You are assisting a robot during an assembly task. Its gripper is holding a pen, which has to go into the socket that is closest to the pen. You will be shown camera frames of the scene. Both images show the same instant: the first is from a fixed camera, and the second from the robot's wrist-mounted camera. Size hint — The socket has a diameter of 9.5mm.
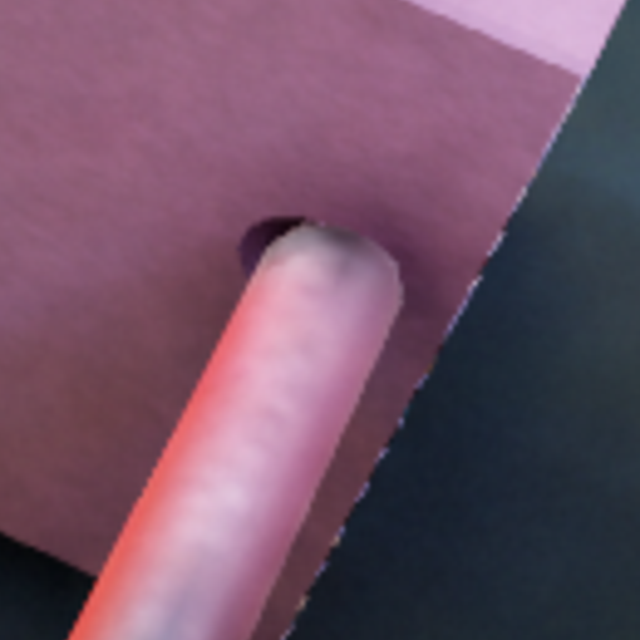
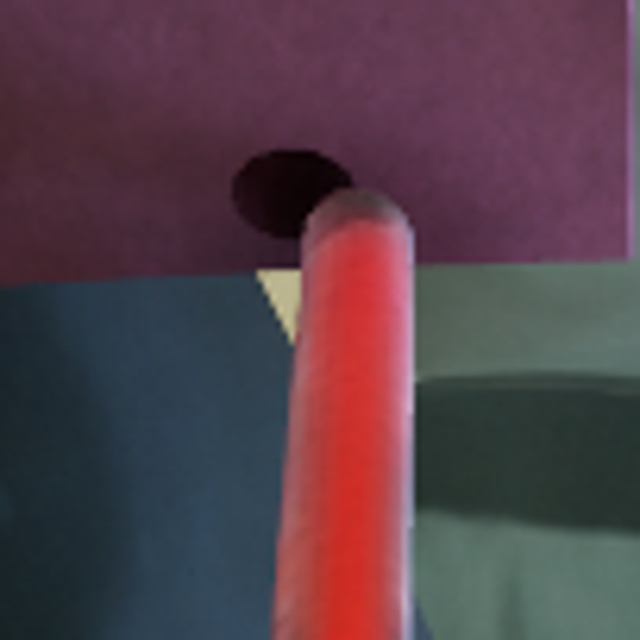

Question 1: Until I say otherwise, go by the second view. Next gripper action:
Move the pen 4.9 mm left. Then push it straight in.
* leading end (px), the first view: (344, 256)
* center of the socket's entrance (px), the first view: (317, 273)
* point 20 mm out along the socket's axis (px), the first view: (176, 551)
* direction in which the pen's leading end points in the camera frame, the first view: [0.45, -0.81, 0.37]
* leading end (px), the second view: (358, 216)
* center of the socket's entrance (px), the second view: (293, 195)
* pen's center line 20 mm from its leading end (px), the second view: (349, 416)
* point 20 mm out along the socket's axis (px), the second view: (278, 390)
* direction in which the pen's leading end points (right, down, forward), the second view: [0.04, -0.84, 0.54]
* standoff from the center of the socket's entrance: 1.5 mm
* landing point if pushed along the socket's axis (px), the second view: (359, 202)
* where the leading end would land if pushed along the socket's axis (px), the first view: (355, 235)
